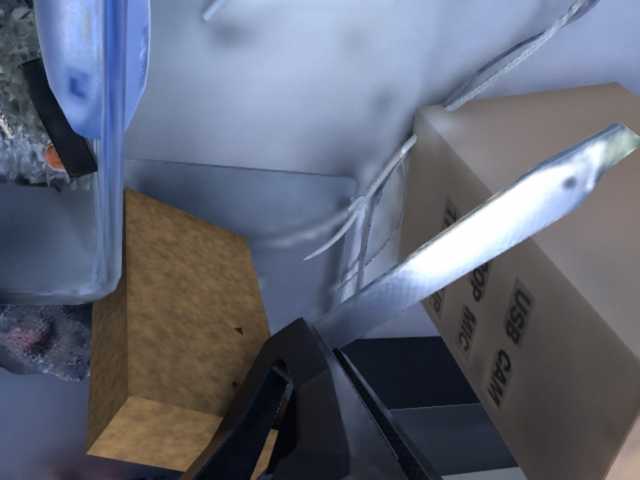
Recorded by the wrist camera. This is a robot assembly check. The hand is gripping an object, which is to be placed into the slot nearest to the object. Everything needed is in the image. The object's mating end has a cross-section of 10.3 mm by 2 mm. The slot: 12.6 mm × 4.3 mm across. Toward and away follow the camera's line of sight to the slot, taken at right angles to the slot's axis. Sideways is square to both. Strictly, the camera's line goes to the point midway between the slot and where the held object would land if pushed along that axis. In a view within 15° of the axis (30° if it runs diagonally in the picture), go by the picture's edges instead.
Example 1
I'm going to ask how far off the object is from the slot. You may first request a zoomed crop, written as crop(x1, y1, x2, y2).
crop(200, 260, 370, 430)
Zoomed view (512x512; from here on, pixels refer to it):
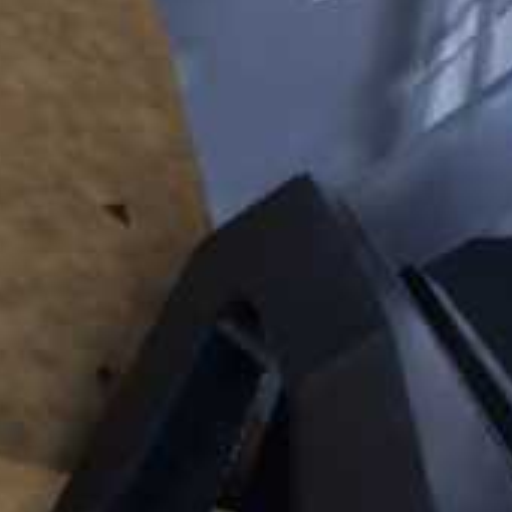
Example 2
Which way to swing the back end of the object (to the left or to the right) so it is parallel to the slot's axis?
Left
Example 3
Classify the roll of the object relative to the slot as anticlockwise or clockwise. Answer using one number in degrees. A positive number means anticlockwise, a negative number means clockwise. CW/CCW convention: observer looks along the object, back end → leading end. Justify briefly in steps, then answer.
Across its leading end, its midline runs from (128, 341) to (195, 396)
Matched to the slot, that would run from (128, 350) to (195, 387)
So it's rolled about 13° clockwise
=> -13
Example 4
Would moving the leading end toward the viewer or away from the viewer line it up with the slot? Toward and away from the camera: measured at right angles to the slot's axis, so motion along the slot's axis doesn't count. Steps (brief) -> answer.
Leading end at (162, 369), slot at (156, 399)
Gap along the axis ≈ 1.1 mm
Pushed straight in, it lands at (155, 377)
Its miss has a component of 16.2 px away from the viewer
Scale that way ≈ 6.55 px/mm
Offset = 16.2 / 6.55 = 2.5 mm
=> Toward
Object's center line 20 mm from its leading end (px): (326, 265)
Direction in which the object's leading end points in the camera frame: [-0.78, 0.54, 0.32]
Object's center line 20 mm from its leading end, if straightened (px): (282, 230)
